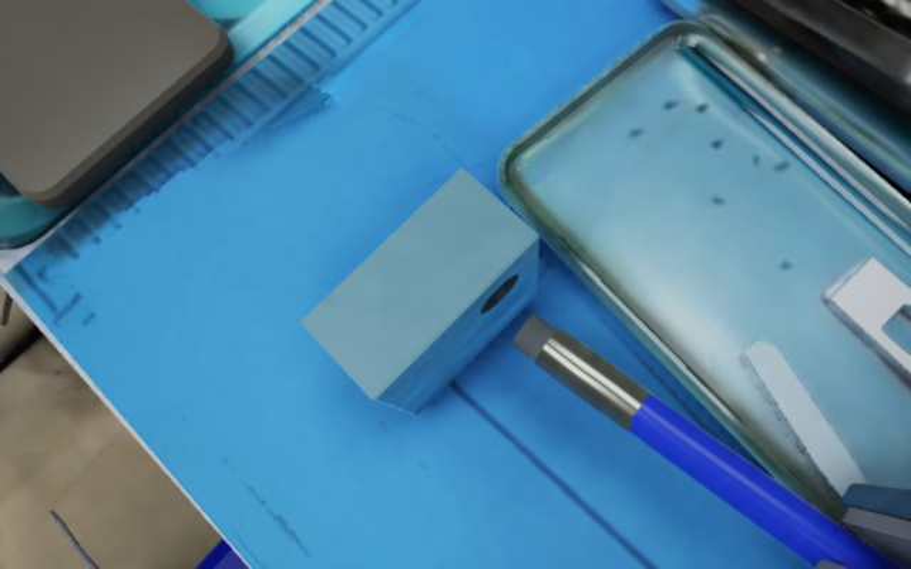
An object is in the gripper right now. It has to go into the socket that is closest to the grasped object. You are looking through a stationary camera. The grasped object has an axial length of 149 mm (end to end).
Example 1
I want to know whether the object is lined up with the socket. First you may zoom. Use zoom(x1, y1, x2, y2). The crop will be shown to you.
zoom(400, 240, 660, 500)
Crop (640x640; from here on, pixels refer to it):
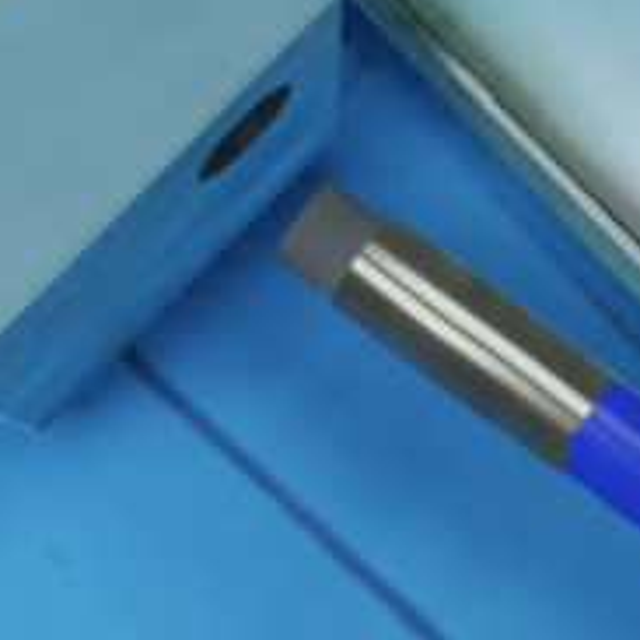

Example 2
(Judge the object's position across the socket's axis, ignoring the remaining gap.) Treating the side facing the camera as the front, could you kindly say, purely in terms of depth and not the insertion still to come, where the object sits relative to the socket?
Behind it

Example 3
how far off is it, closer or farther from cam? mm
farther, 6 mm

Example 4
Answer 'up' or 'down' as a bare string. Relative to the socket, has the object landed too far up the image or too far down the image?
down

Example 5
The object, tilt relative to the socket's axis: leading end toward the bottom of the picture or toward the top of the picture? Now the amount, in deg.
down, 8 degrees
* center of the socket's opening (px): (245, 133)
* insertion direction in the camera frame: [-0.70, -0.66, 0.27]
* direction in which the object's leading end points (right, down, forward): [-0.78, -0.56, 0.28]
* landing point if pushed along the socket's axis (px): (241, 160)
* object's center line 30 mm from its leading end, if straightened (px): (580, 481)
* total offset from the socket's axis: 7 mm
